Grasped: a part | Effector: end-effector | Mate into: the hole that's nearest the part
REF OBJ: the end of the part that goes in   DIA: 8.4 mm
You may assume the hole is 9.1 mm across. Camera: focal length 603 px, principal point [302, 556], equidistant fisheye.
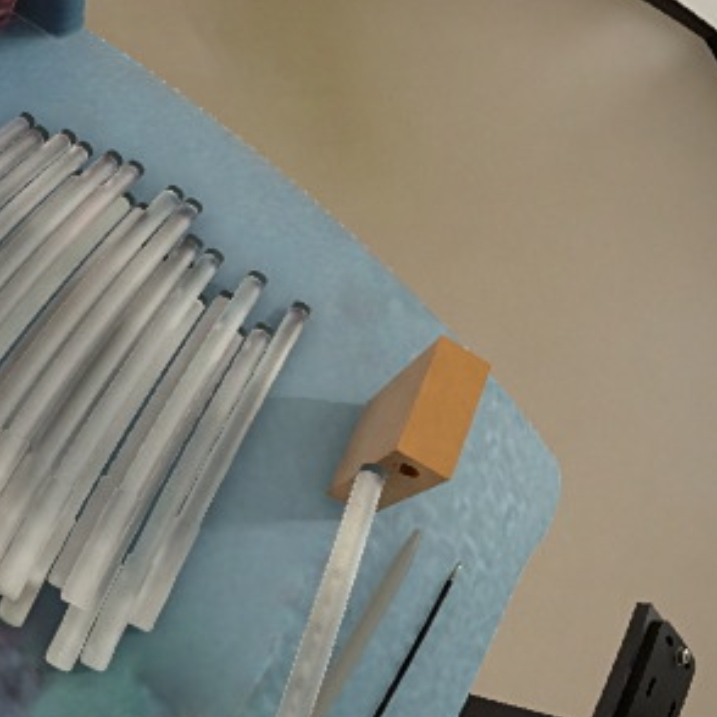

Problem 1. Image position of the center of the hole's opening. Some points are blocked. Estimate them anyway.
[406, 469]
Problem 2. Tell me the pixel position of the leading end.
[373, 469]
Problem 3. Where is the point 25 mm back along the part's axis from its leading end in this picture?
[351, 537]
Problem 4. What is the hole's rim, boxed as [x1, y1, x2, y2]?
[393, 462, 419, 477]
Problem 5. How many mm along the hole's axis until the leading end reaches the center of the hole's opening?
6.8 mm
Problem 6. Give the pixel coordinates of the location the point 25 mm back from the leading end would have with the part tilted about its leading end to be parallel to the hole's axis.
[342, 541]
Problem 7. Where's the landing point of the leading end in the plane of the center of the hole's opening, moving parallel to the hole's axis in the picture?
[381, 451]
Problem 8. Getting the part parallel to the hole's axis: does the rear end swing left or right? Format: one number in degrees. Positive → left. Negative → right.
5
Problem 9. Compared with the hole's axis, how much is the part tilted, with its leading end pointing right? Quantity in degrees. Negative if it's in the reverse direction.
-5
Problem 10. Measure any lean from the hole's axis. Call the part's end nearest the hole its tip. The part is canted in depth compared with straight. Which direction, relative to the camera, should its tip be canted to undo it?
Toward the camera
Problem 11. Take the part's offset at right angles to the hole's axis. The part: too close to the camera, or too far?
Too close
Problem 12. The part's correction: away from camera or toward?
Away from the camera.
